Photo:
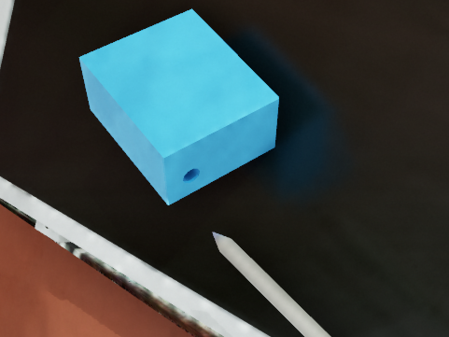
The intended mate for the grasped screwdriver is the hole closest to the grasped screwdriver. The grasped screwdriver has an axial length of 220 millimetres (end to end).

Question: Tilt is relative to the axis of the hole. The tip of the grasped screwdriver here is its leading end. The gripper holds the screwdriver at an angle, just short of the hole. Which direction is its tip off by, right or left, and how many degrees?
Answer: Left, 4.9 degrees
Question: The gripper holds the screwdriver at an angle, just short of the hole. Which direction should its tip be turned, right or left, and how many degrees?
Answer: Right, 4.9 degrees
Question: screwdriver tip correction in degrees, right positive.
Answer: 4.9
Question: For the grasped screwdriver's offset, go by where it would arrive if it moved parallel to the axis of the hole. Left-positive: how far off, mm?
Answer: 6 mm
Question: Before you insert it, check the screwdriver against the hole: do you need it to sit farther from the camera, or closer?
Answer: Farther
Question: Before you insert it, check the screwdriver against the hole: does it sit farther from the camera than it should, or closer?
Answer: Closer
